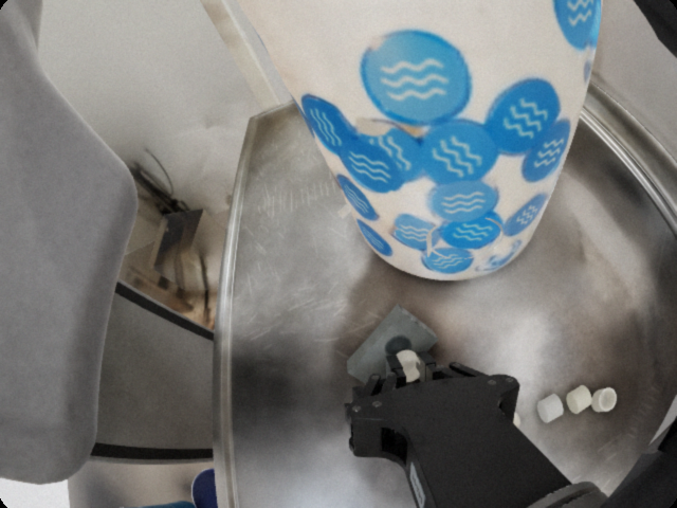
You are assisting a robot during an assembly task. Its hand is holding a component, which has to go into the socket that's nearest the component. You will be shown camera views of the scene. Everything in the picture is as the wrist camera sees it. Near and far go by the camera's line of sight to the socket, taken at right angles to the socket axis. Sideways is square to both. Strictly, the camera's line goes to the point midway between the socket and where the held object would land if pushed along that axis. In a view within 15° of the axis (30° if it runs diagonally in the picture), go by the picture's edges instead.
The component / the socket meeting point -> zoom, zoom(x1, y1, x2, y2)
zoom(350, 310, 460, 420)
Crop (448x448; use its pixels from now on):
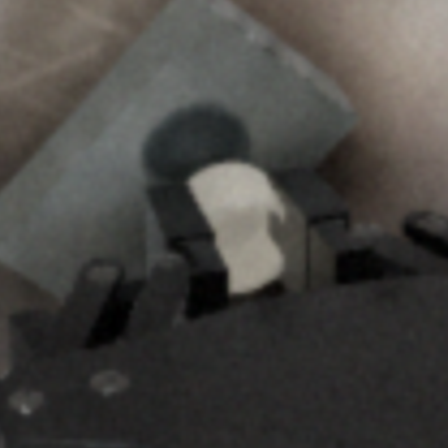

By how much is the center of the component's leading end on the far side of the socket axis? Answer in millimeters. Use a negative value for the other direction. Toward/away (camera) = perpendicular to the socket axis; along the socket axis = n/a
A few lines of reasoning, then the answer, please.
Leading end at (222, 207), socket at (196, 154)
Gap along the axis ≈ 0.6 mm
Pushed straight in, it lands at (222, 205)
Its miss has a component of 56.3 px away from the camera
Scale that way ≈ 4.87 px/mm
Offset = 56.3 / 4.87 = 11.6 mm
So: +11.6
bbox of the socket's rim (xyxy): [141, 104, 251, 203]
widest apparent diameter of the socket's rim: 112 px
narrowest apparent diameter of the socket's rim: 96 px
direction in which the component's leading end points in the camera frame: [-0.03, -0.13, 0.99]
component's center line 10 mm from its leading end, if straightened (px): (233, 235)
